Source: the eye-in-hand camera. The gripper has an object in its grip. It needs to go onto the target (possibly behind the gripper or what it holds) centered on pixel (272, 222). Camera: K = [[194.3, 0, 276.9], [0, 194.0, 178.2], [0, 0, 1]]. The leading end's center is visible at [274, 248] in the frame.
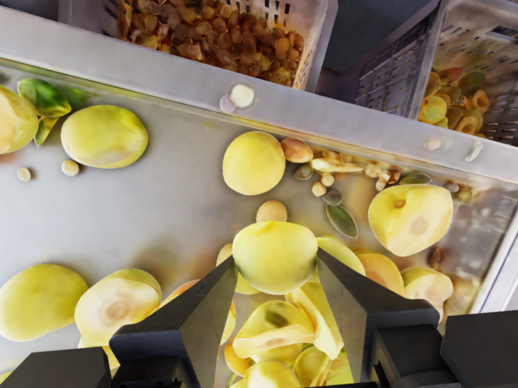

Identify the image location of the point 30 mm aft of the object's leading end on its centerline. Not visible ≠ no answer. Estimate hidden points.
[276, 286]
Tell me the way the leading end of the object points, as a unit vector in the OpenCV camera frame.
[-0.05, -0.50, 0.86]
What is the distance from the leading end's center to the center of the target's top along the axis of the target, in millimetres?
32.8 mm
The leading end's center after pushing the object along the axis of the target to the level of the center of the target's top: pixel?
[271, 229]
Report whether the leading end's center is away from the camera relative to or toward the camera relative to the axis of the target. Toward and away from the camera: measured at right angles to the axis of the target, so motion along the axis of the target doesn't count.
Away
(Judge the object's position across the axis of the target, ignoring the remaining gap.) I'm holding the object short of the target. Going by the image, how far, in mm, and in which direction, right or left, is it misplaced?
2.4 mm, left
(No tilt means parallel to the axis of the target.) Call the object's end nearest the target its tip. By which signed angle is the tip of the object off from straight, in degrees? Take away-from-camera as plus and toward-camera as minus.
-19°
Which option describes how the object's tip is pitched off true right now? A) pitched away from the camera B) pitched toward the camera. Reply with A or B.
B
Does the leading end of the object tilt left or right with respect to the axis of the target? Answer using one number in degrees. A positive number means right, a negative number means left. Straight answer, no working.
6
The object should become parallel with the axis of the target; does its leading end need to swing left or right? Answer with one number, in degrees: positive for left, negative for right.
6
